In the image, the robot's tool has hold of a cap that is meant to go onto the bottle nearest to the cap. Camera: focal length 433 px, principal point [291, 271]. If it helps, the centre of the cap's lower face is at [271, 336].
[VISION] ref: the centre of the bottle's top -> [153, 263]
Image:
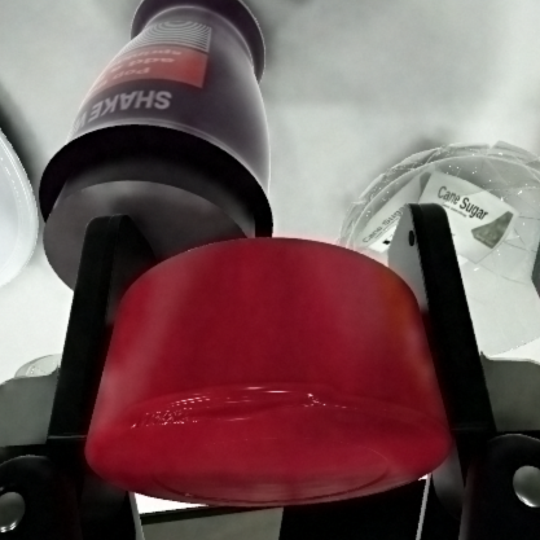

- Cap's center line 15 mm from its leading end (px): [271, 424]
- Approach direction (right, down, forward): [-0.05, -0.74, 0.67]
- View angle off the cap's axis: 59°
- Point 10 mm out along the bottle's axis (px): [145, 301]
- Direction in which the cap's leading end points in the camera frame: [-0.04, -0.78, 0.63]
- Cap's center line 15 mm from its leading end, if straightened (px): [273, 422]
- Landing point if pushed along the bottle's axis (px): [269, 245]
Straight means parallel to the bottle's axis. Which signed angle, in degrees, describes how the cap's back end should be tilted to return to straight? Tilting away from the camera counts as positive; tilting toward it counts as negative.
-3°
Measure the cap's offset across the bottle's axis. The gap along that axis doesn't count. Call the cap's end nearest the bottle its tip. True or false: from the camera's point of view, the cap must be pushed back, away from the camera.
True
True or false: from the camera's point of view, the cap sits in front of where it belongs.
True
